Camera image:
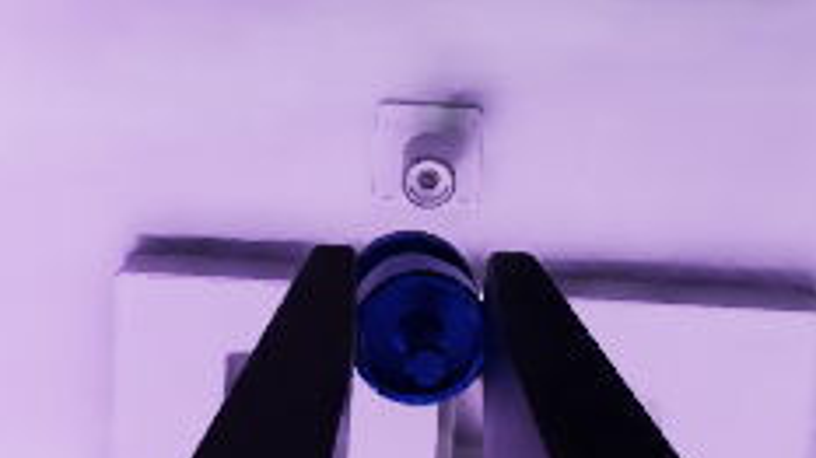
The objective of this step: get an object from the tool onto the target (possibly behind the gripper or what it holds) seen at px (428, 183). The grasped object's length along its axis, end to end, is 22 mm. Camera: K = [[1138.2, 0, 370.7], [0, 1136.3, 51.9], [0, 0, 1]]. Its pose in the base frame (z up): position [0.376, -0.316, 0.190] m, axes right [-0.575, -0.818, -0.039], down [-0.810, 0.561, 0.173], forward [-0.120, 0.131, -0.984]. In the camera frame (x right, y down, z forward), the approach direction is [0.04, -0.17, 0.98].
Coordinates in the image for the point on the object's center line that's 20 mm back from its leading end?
(425, 358)

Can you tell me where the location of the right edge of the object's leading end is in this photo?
(475, 291)

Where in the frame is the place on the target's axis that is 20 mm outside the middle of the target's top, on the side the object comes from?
(430, 225)

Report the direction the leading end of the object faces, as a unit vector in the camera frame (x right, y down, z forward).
[-0.04, -0.09, 1.00]

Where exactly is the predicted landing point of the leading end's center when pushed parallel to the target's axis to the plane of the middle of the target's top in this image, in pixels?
(410, 168)

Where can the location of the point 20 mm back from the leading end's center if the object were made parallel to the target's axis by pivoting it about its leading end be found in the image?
(407, 376)

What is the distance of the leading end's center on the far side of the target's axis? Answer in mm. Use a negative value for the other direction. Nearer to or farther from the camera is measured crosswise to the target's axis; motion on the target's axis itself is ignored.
-2

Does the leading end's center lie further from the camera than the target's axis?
No

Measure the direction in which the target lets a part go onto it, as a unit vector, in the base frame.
[0.00, 0.00, -1.00]

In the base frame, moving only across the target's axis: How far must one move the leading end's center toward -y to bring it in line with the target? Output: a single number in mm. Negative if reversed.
1

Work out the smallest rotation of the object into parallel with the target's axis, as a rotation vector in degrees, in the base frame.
[-7, -1, 0]

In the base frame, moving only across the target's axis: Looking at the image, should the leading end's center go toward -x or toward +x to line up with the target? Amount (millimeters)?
-x, 4 mm

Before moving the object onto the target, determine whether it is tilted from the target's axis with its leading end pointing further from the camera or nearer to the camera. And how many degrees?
Further, 5 degrees

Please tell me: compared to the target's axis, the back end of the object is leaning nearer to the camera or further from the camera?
Nearer
